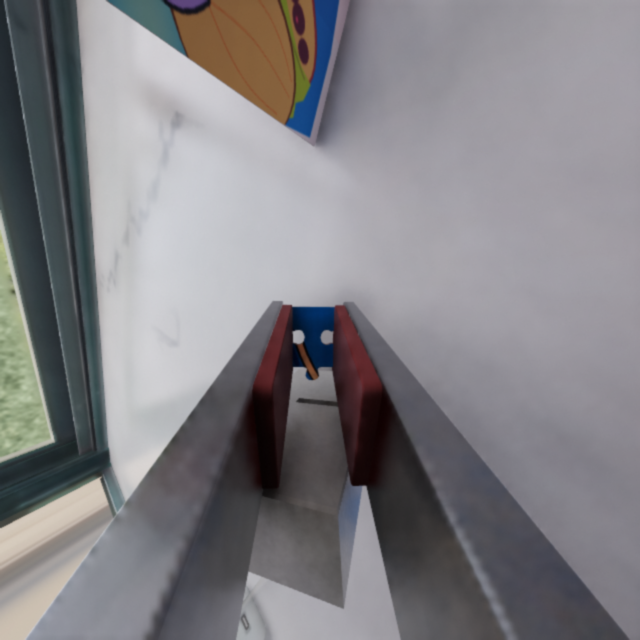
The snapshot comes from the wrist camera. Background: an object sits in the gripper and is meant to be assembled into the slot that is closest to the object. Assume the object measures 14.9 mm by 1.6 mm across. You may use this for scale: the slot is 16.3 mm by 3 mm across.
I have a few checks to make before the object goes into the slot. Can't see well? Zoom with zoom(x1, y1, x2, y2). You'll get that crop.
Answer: zoom(250, 290, 420, 460)
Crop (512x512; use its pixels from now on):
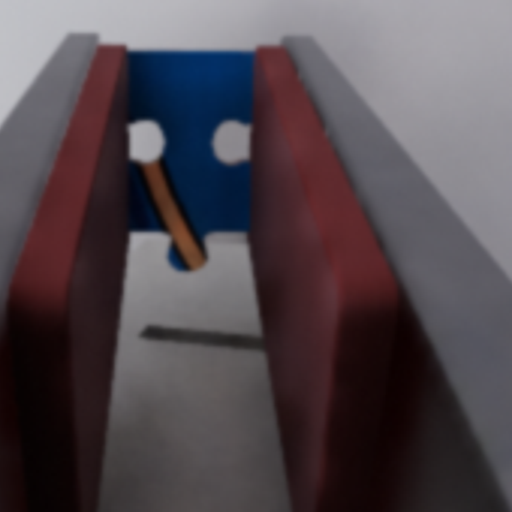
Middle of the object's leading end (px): [187, 269]
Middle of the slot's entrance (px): [209, 338]
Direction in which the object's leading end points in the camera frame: [-0.01, 0.99, 0.12]
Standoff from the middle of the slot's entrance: 7.3 mm
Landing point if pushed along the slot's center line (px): [191, 329]
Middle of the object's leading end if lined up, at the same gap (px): [205, 276]

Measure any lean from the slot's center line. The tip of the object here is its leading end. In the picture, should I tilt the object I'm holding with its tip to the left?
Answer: No

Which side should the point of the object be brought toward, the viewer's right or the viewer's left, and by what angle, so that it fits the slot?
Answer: The viewer's right, 4°

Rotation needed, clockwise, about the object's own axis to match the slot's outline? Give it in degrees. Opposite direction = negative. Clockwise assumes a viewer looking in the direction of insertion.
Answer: 21

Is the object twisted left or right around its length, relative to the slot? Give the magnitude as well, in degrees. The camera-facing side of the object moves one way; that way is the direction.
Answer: Right, 21°

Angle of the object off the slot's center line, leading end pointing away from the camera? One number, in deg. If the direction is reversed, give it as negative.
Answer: 0

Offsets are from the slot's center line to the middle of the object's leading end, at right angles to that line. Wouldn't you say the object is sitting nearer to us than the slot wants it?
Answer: No

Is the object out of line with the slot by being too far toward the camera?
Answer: No
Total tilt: 5°
